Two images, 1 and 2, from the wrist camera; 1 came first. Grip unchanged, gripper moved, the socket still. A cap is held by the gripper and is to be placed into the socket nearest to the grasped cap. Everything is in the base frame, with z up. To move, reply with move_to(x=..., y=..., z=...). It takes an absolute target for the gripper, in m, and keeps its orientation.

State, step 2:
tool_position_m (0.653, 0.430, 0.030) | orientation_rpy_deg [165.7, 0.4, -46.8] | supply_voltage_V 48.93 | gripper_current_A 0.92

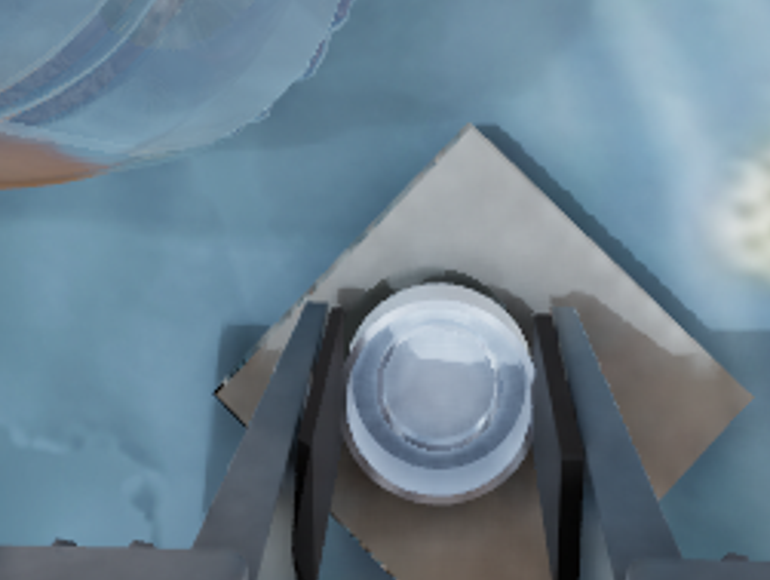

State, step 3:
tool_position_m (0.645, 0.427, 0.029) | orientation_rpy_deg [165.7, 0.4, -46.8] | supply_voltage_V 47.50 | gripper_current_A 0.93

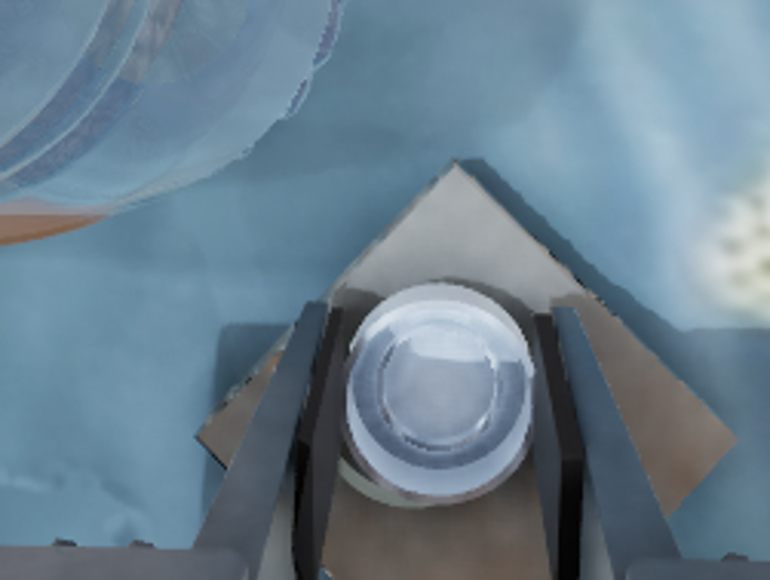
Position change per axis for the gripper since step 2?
(-0.008, -0.003, -0.001)
